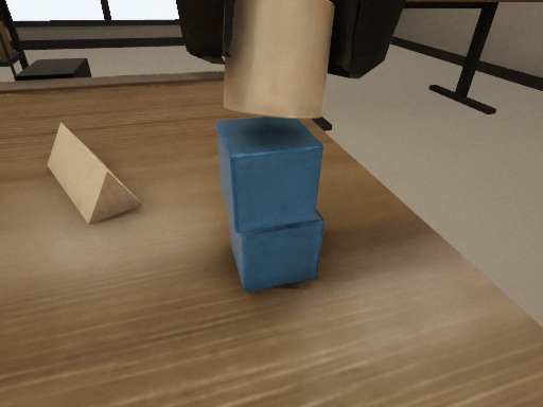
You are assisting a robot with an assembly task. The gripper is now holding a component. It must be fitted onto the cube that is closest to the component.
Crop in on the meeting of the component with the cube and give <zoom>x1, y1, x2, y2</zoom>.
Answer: <zoom>130, 0, 420, 290</zoom>
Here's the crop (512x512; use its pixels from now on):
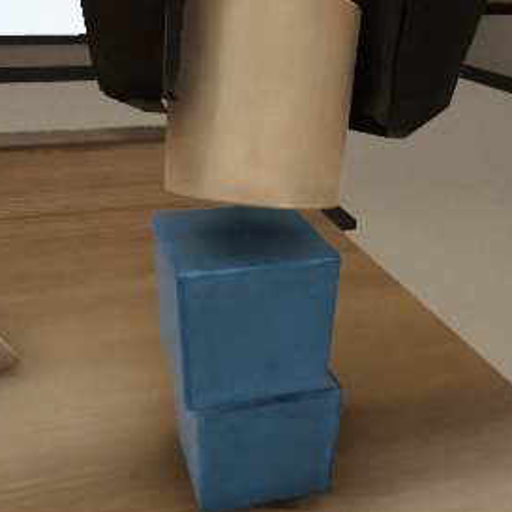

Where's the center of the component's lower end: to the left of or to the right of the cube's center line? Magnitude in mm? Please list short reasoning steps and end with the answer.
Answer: Lower end at (251, 198), cube at (240, 232)
Gap along the axis ≈ 7.7 mm
Pushed straight on, it lands at (250, 240)
Its miss has a component of 10.0 px right
Scale that way ≈ 5.6 px/mm
Offset = 10.0 / 5.6 = 1.8 mm
Answer: Right, 1.8 mm

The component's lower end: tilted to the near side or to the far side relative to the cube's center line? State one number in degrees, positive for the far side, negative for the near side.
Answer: -14

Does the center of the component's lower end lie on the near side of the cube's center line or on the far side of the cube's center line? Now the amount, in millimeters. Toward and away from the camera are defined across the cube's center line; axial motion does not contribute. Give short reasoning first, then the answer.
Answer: Lower end at (251, 198), cube at (240, 232)
Gap along the axis ≈ 7.7 mm
Pushed straight on, it lands at (250, 240)
Its miss has a component of 7.5 px to the near side
Scale that way ≈ 2.2 px/mm
Offset = 7.5 / 2.2 = 3.4 mm
Answer: Near side, 3.4 mm

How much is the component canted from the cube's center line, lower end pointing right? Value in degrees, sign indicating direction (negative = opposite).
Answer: -3

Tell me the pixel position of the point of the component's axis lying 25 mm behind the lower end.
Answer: (264, 33)

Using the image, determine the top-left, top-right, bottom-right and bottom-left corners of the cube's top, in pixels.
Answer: (148, 211), (290, 200), (346, 256), (175, 274)

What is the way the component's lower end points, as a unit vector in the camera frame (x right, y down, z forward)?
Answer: [-0.08, 0.94, 0.34]

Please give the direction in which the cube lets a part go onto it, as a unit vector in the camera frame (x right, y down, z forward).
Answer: [-0.02, 0.83, 0.56]
